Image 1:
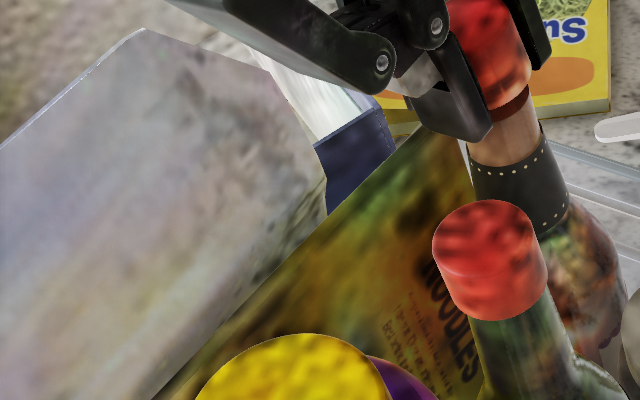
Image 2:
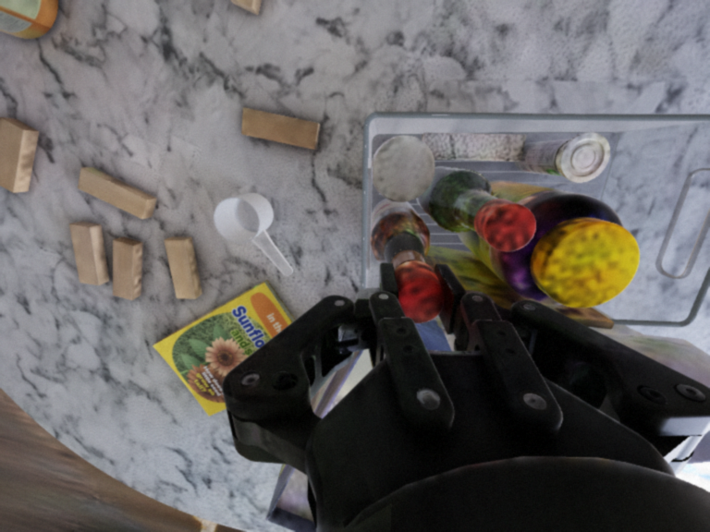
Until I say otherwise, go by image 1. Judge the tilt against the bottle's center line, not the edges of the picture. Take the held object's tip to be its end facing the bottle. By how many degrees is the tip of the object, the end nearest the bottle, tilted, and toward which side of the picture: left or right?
4° to the right
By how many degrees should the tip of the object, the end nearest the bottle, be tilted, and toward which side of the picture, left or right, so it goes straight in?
4° to the left
